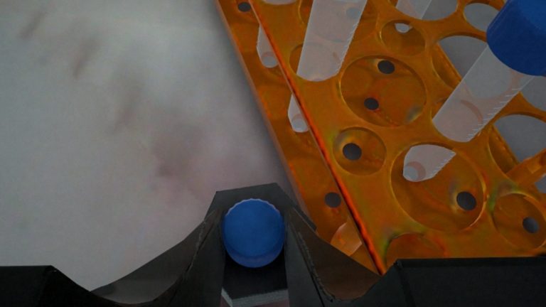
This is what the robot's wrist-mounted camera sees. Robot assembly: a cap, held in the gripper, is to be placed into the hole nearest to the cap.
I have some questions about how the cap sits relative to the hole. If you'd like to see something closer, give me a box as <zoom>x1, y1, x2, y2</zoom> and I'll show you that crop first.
<zoom>160, 160, 300, 300</zoom>
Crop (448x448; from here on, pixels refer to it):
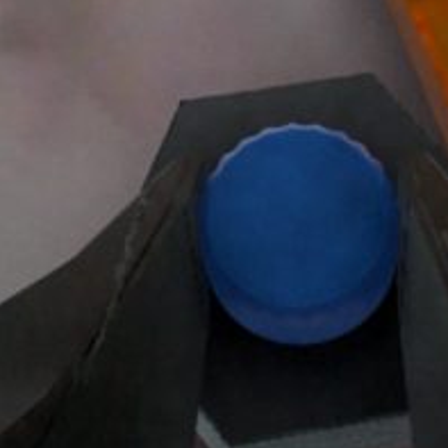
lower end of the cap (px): (301, 246)
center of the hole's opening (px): (305, 245)
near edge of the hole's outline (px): (295, 345)
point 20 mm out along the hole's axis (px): (310, 190)
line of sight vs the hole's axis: 16°
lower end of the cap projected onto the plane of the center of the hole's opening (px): (301, 252)
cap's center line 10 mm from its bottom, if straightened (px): (304, 219)

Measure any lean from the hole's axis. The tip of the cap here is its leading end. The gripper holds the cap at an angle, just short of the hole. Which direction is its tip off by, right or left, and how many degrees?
Right, 3 degrees

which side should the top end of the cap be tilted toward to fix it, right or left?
right

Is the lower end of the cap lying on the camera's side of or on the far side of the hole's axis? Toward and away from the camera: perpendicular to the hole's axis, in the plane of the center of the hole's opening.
camera's side

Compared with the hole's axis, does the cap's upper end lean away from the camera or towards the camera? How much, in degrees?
2° towards
